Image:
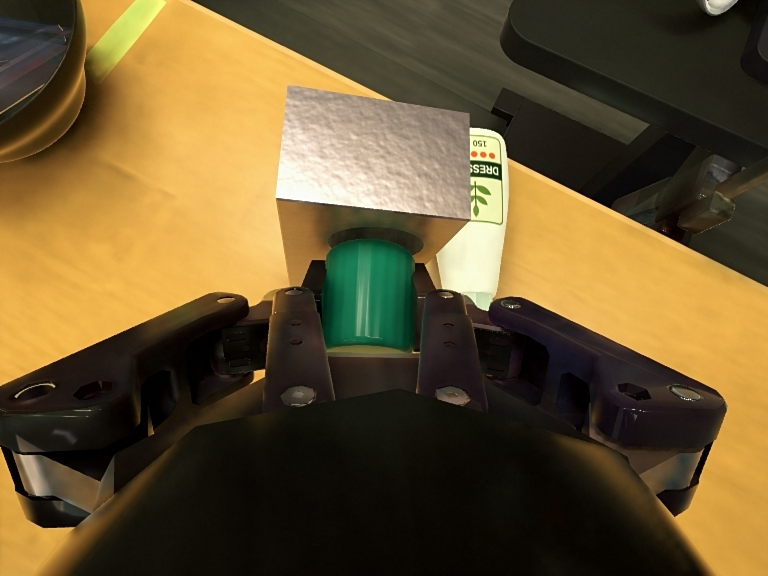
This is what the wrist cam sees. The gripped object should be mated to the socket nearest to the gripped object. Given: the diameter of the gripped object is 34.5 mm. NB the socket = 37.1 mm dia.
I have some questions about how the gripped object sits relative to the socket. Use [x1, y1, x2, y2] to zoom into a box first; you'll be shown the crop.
[250, 230, 480, 460]
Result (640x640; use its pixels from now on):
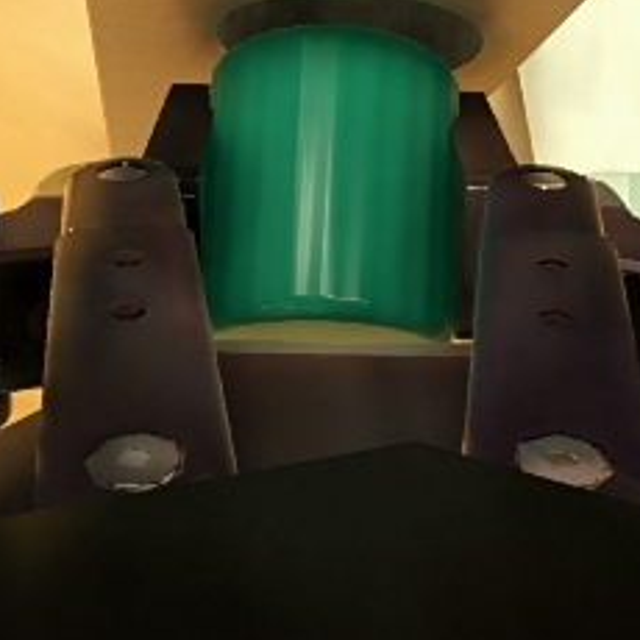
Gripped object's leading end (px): (336, 79)
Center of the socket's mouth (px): (350, 42)
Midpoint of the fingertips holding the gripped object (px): (327, 151)
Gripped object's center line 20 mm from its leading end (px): (329, 214)
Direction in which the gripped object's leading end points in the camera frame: [0.03, -0.92, 0.38]
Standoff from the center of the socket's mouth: 5.2 mm
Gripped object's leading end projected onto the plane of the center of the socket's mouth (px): (337, 44)
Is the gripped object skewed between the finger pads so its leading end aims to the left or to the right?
Right
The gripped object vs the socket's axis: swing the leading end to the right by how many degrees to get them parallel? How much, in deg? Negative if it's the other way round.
0
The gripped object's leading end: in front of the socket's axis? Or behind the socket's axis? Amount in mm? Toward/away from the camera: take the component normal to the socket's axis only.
1.2 mm behind
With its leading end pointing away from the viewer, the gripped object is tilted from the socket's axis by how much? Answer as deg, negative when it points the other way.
9
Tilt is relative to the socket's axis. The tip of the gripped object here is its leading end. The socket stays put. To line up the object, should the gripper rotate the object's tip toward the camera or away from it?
Rotate the tip 9° toward the camera.
